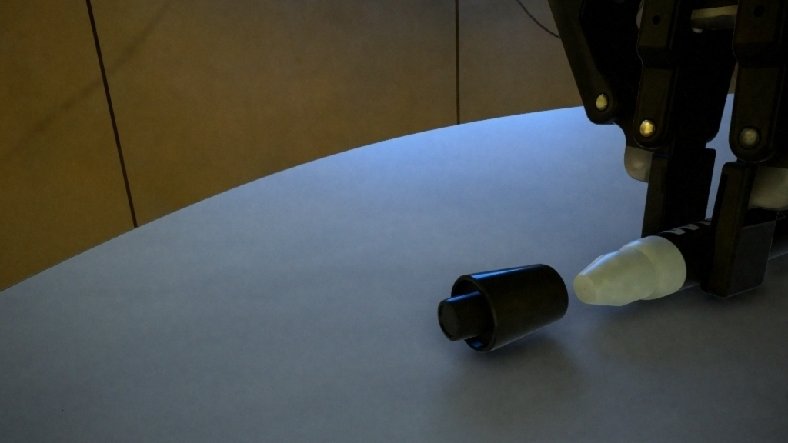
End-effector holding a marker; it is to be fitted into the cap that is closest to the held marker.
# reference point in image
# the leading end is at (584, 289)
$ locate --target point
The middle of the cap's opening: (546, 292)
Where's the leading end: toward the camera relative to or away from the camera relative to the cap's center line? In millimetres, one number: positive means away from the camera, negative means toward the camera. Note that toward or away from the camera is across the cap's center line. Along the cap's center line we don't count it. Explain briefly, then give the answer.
Leading end at (584, 289), cap at (546, 292)
Gap along the axis ≈ 11.2 mm
Pushed straight in, it lands at (552, 298)
Its miss has a component of 3.5 px toward the camera
Scale that way ≈ 2.52 px/mm
Offset = 3.5 / 2.52 = 1.4 mm
Answer: -1.4

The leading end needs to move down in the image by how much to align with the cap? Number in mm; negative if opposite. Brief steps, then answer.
Leading end at (584, 289), cap at (546, 292)
Gap along the axis ≈ 11.2 mm
Pushed straight in, it lands at (552, 298)
Its miss has a component of 7.5 px down in the image
Scale that way ≈ 3.98 px/mm
Offset = 7.5 / 3.98 = 1.9 mm
Answer: -1.9

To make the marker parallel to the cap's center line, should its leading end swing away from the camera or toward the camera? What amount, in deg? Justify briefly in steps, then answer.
Leading end at (584, 289)
50 mm back along its center line: (706, 249)
If it were straight, that would be at (705, 253)
The difference has a component of 3.1 px toward the camera
At about 3.04 px/mm, that's 3.1 / 3.04 = 1.0 mm
Its tail end leans asin(1.0 / 50) = 1° that way, so its leading end points away from the camera
Answer: toward, 1 deg

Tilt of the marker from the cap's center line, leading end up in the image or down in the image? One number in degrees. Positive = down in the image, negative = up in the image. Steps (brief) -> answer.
Leading end at (584, 289)
50 mm back along its center line: (706, 249)
If it were straight, that would be at (705, 253)
The difference has a component of 3.2 px up in the image
At about 3.38 px/mm, that's 3.2 / 3.38 = 0.9 mm
Its tail end leans asin(0.9 / 50) = 1° that way, so its leading end points down in the image
Answer: 1

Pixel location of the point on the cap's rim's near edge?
(564, 286)

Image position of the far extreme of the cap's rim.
(529, 297)

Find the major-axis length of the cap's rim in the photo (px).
58 px

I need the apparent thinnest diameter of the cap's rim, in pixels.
36 px

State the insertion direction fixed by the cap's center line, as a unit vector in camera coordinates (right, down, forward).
[-0.89, 0.16, -0.42]

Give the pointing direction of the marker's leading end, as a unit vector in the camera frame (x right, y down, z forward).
[-0.89, 0.19, -0.41]

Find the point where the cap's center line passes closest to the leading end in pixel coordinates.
(578, 283)
